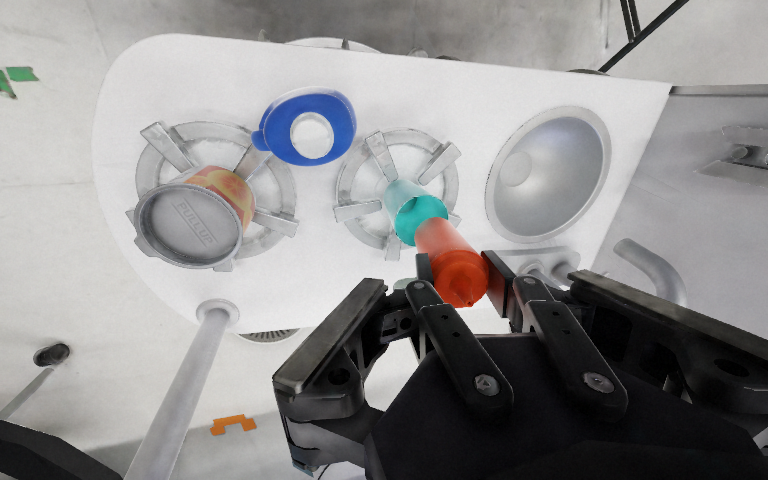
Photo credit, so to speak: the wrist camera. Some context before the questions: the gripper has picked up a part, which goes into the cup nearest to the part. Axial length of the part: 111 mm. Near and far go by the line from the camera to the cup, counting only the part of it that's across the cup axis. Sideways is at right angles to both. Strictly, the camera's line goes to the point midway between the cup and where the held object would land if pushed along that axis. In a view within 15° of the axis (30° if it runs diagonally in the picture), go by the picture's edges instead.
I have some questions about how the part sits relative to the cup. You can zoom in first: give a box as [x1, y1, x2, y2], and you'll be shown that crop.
[360, 160, 580, 380]
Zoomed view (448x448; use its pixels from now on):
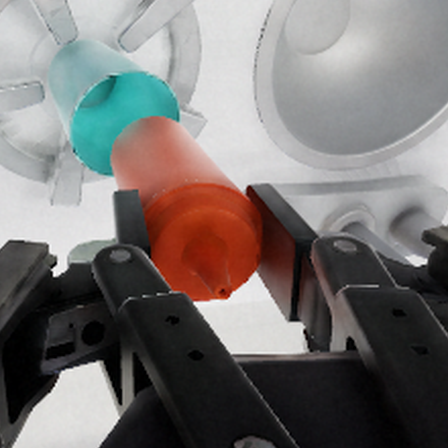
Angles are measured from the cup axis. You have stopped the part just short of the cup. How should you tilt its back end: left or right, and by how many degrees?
Right, 3.4°
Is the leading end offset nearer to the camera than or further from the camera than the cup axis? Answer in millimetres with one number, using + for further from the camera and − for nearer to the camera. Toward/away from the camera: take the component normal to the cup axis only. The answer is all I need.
15
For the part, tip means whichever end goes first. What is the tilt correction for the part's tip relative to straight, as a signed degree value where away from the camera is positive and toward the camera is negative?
-16.9°
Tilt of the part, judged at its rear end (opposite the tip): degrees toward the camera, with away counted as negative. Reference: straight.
16.9°
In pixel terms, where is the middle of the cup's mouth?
[125, 126]
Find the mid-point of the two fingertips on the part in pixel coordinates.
[189, 216]
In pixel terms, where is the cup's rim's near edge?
[93, 87]
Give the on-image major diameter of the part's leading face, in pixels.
85
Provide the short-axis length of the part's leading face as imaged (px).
80
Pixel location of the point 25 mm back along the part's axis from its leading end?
[163, 175]
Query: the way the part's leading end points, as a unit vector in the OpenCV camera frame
[0.02, -0.28, 0.96]
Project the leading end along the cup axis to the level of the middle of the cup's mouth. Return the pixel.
[146, 149]
